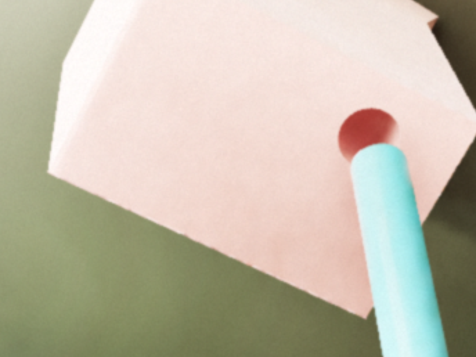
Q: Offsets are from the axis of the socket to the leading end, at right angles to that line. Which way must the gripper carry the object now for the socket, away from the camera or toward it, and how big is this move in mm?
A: Away from the camera, 3.3 mm.
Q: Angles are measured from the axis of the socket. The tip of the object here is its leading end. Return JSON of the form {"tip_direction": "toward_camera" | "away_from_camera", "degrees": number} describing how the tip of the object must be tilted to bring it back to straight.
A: {"tip_direction": "away_from_camera", "degrees": 24}
